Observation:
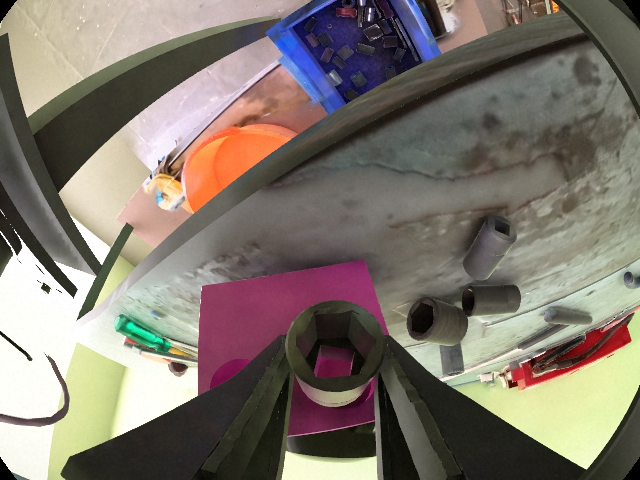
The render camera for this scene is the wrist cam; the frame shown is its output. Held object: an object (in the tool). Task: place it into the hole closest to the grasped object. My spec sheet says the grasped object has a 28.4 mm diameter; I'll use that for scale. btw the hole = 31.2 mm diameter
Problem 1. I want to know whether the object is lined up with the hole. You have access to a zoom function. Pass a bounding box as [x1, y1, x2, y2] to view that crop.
[250, 300, 410, 460]
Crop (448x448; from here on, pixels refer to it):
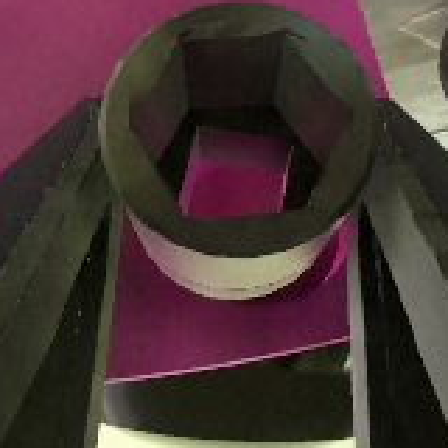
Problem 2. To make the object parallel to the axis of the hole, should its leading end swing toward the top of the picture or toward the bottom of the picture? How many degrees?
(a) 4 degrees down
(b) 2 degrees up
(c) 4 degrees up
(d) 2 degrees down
b
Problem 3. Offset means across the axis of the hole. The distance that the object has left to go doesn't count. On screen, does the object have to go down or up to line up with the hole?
Up
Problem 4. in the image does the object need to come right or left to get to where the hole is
right
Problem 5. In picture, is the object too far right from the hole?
No
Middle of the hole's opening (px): (260, 212)
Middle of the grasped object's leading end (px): (233, 205)
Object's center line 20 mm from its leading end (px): (236, 168)
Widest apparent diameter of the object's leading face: 197 px
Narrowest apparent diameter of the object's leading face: 183 px
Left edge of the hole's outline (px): (162, 213)
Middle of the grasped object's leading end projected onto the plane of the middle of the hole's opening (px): (233, 221)
